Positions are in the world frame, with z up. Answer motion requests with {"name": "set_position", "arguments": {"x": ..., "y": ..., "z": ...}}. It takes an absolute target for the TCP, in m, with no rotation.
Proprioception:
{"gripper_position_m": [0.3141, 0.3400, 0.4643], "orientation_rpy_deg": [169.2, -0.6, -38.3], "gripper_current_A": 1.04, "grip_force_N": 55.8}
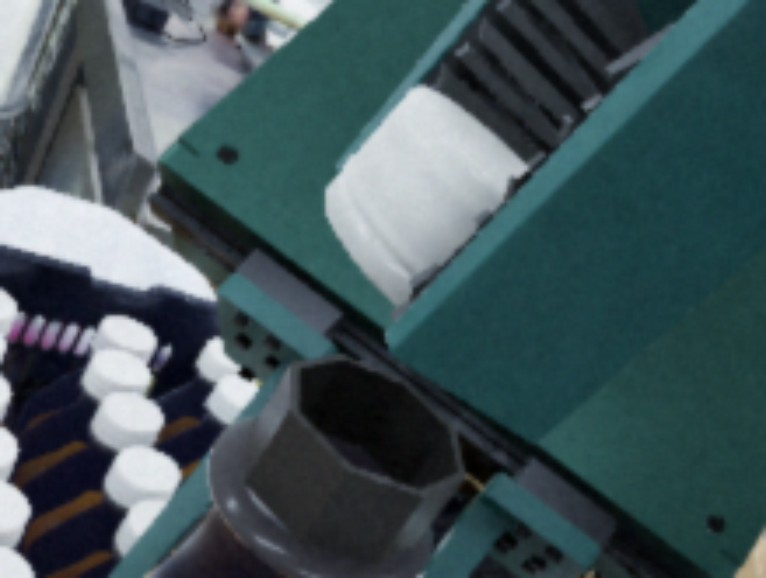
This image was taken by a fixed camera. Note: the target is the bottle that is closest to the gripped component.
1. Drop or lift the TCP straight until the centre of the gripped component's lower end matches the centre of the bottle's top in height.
{"name": "set_position", "arguments": {"x": 0.3141, "y": 0.3400, "z": 0.4403}}

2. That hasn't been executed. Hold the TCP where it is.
{"name": "set_position", "arguments": {"x": 0.3141, "y": 0.3400, "z": 0.4643}}

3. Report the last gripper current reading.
1.04 A
